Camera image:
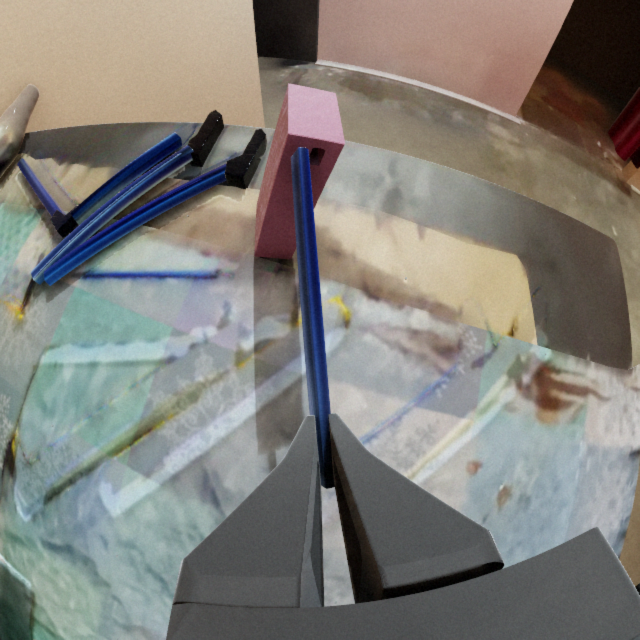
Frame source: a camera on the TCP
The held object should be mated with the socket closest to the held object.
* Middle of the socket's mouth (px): [316, 156]
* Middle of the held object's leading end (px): [299, 153]
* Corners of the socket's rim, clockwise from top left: [312, 147], [326, 149], [319, 165], [306, 163]
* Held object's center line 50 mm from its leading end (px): [308, 269]
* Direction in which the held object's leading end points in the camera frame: [-0.08, -0.99, 0.10]
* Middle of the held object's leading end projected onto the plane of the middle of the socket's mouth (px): [299, 146]
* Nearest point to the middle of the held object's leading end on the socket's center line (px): [316, 163]

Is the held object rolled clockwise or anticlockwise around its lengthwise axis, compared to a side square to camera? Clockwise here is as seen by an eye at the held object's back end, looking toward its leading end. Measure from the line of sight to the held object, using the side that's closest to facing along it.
Clockwise

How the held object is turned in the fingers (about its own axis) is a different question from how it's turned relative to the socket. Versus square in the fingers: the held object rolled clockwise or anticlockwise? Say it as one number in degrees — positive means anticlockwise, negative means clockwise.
-26

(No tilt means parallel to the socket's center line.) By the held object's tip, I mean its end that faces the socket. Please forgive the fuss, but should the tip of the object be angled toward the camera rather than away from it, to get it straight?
No

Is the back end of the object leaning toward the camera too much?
No

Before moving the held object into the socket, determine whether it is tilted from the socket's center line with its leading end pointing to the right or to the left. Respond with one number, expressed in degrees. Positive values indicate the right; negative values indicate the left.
-1

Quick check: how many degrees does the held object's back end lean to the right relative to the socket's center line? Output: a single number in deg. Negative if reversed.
1

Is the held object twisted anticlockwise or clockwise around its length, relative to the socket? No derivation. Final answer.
Clockwise

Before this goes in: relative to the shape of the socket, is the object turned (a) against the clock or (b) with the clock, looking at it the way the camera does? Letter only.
b

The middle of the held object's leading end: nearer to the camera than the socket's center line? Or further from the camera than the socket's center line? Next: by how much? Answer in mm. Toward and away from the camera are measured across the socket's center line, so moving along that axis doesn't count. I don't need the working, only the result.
Nearer, 7 mm

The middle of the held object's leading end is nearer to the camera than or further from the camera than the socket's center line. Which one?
Nearer

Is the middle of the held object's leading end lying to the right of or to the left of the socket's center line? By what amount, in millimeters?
Left, 7 mm
